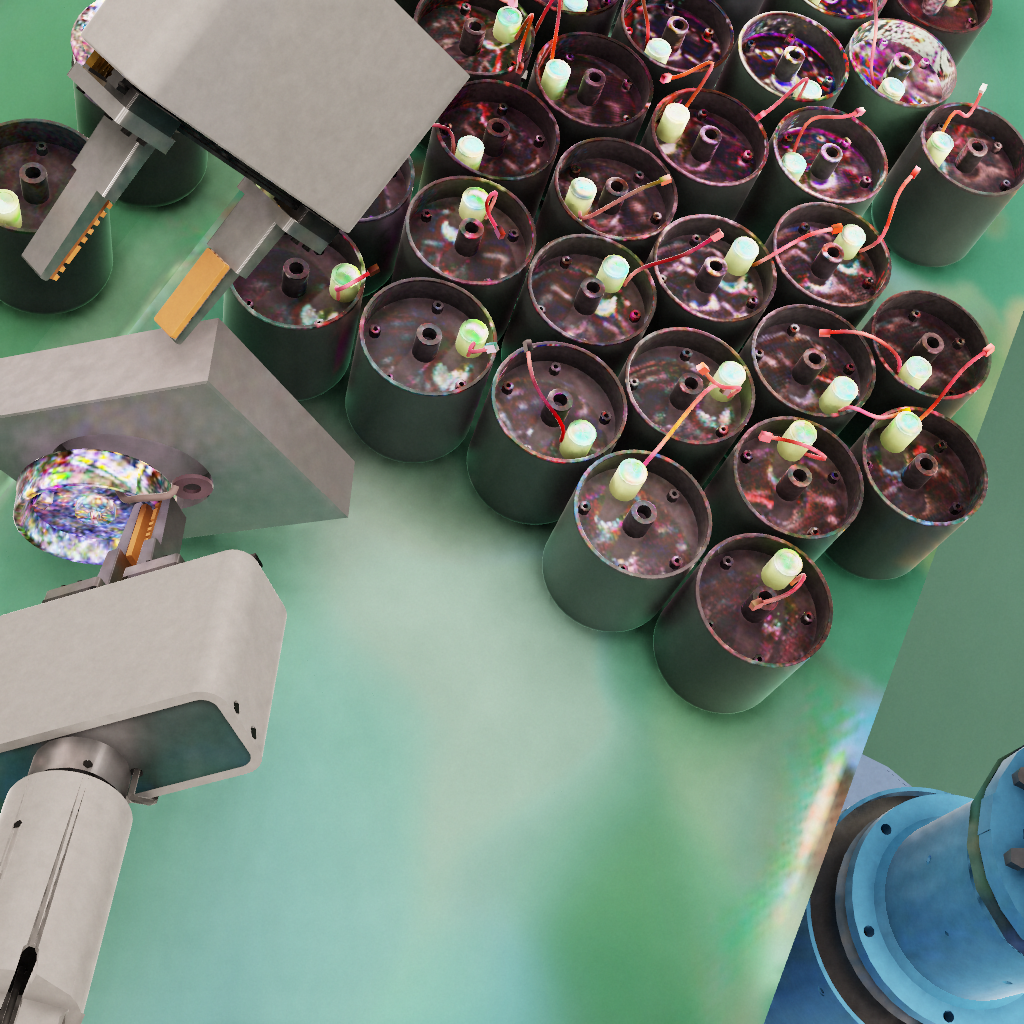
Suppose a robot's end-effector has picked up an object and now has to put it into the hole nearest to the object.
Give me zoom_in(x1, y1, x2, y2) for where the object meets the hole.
zoom_in(0, 230, 390, 620)
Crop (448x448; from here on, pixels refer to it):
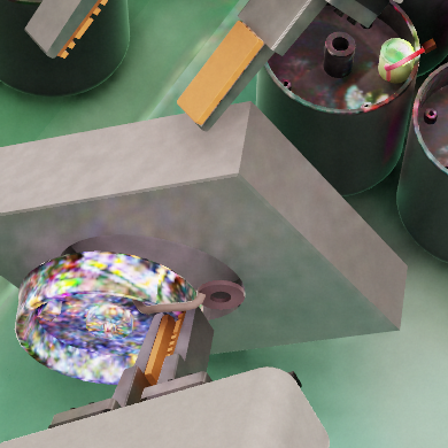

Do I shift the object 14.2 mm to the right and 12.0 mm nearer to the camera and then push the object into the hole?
No. Tilt the object's rear end 3 deg to the left and 8 deg further from the camera, pivoting on its leading end. Then make that move, and slide it straight in.
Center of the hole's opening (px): (152, 280)
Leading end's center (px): (112, 299)
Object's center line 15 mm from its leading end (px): (108, 329)
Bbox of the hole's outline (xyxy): [58, 234, 244, 322]
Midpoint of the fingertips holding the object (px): (184, 323)
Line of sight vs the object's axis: 57 deg
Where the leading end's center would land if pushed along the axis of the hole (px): (115, 286)
